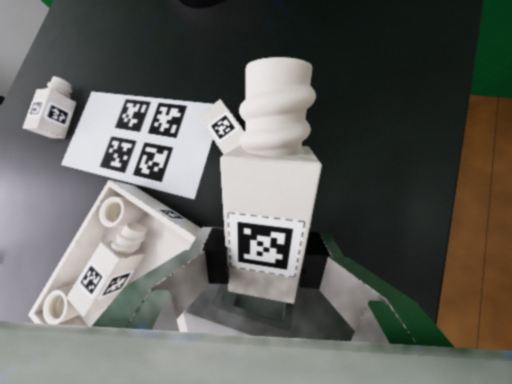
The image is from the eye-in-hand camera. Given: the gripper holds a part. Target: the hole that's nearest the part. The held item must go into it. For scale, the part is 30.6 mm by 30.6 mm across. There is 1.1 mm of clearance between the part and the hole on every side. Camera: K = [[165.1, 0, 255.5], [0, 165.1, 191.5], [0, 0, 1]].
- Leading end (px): (264, 270)
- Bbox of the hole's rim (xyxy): [219, 254, 289, 321]
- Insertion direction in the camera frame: [-0.04, 0.91, 0.42]
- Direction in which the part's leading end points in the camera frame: [-0.03, 0.91, 0.42]
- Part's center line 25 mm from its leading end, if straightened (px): (267, 232)
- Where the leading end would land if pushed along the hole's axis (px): (263, 286)

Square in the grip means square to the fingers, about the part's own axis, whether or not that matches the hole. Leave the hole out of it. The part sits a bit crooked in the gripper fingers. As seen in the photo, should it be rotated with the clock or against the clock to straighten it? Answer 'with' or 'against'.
against

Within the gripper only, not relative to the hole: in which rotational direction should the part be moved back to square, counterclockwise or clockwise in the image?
Counterclockwise

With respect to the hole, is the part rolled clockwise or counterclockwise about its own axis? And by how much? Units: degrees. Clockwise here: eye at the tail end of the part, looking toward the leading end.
Counterclockwise, 5°

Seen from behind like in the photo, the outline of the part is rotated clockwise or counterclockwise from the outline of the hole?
counterclockwise

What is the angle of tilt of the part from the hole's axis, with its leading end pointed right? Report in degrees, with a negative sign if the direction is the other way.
1

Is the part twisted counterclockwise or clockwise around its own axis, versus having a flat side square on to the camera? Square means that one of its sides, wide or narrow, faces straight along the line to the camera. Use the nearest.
Clockwise

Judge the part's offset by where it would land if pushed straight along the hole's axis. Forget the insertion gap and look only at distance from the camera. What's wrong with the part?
Too close to the camera.

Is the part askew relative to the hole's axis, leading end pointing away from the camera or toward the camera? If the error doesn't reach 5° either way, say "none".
none

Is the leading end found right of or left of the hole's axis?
Right

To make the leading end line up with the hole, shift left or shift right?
Left
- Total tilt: 1°
